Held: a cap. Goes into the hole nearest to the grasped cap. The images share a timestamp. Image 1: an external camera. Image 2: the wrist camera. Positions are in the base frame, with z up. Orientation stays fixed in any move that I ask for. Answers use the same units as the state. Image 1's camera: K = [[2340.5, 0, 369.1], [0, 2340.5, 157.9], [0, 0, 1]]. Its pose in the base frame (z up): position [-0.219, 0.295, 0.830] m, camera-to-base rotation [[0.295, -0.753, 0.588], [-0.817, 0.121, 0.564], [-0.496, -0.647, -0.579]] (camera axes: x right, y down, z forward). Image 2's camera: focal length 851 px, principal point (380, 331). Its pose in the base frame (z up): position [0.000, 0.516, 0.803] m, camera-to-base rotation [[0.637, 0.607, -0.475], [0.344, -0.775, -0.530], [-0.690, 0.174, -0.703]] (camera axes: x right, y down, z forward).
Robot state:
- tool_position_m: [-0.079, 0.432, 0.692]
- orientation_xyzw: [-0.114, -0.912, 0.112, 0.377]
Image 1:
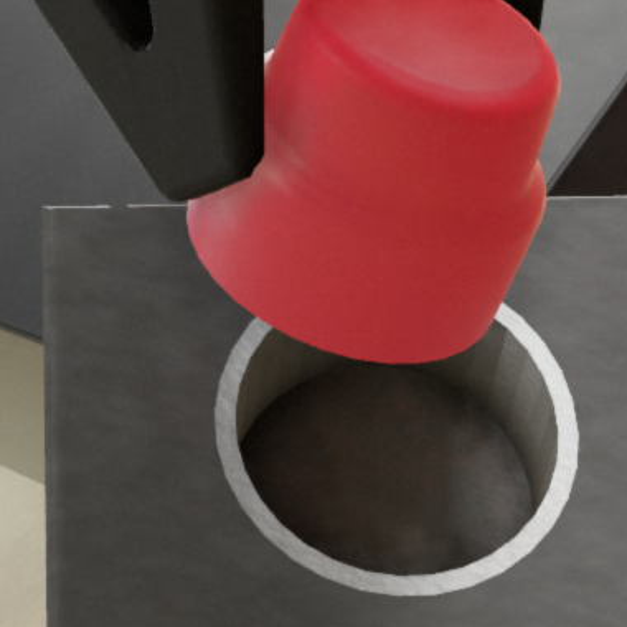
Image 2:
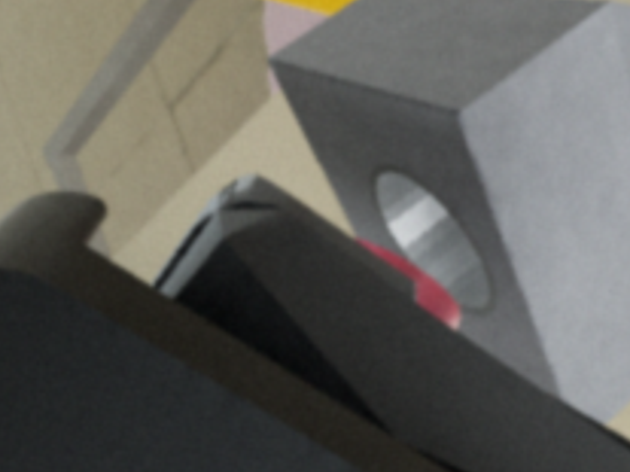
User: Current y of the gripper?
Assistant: 0.432

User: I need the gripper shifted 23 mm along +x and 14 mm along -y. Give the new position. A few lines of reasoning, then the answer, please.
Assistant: Now at [-0.079, 0.432, 0.692]
Move by [0.023, -0.014, 0.000]
x: -0.079 + 0.023 = -0.056
y: 0.432 - 0.014 = 0.418
z: 0.692 + 0.000 = 0.692
Answer: [-0.056, 0.418, 0.692]
